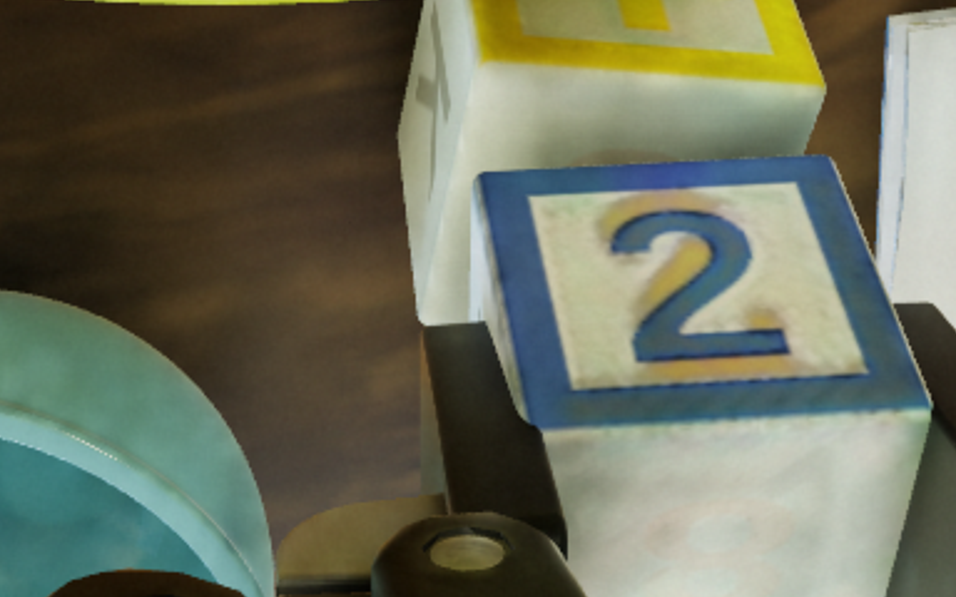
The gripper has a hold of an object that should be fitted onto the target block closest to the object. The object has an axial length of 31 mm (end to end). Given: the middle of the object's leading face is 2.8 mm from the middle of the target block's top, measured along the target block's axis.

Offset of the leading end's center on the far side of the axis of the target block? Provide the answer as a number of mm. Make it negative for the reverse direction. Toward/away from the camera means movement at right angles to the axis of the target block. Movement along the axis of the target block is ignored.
7.0
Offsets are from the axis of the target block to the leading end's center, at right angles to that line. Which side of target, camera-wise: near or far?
Far.
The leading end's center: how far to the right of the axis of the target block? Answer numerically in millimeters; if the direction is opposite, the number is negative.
0.5
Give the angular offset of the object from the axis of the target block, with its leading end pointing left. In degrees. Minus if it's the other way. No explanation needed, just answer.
1
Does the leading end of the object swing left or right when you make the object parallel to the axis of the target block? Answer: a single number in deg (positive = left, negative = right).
-1
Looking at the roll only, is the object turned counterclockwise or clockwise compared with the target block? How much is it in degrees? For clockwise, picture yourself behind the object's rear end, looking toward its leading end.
counterclockwise, 9°
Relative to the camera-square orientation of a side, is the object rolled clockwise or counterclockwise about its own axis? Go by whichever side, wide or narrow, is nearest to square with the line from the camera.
clockwise
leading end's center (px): (640, 293)
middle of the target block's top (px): (615, 214)
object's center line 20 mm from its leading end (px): (683, 461)
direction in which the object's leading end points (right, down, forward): [-0.07, -0.67, 0.74]
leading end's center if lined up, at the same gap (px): (620, 236)
